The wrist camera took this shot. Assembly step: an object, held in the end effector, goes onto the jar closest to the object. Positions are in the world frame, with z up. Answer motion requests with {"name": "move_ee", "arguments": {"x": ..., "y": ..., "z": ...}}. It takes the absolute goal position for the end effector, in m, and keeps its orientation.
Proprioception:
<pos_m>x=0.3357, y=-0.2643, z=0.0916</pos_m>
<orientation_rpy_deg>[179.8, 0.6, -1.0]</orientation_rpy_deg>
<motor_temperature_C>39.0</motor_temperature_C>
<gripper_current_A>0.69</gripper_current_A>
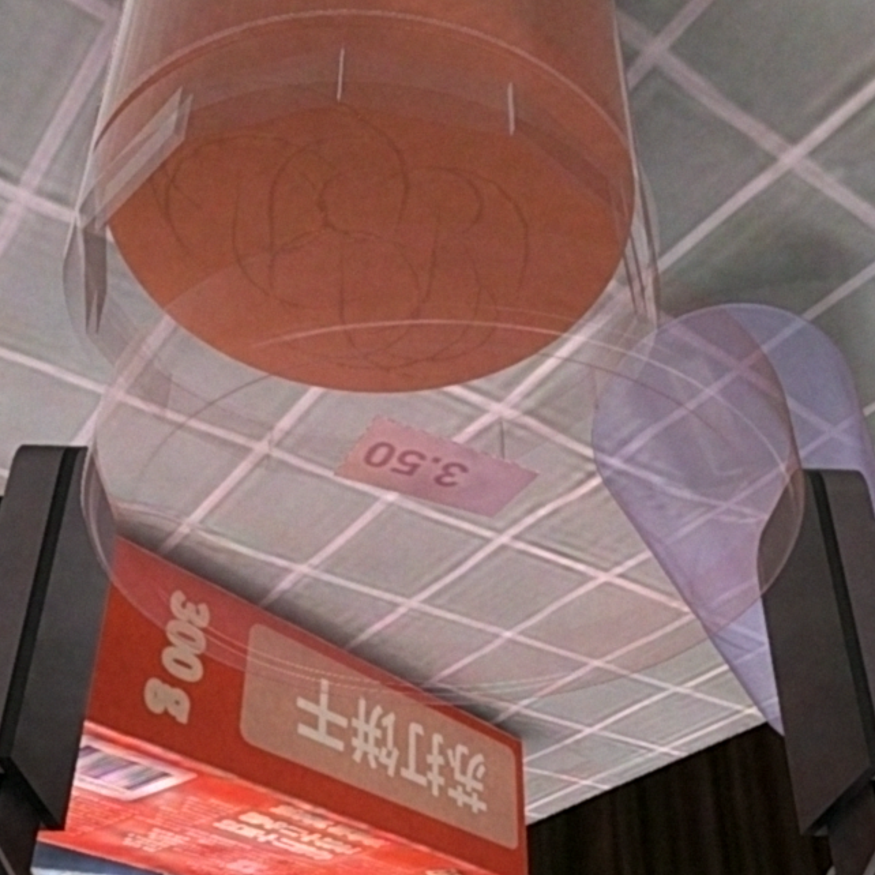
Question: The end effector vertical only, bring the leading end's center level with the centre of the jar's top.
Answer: {"name": "move_ee", "arguments": {"x": 0.3357, "y": -0.2643, "z": 0.0664}}

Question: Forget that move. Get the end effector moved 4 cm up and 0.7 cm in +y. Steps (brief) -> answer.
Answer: Now at x=0.3357, y=-0.2643, z=0.0916
Move by x=0.0000, y=0.0070, z=0.0400
x: 0.3357 + 0.0000 = 0.3357
y: -0.2643 + 0.0070 = -0.2573
z: 0.0916 + 0.0400 = 0.1316
Answer: {"name": "move_ee", "arguments": {"x": 0.3357, "y": -0.2573, "z": 0.1316}}
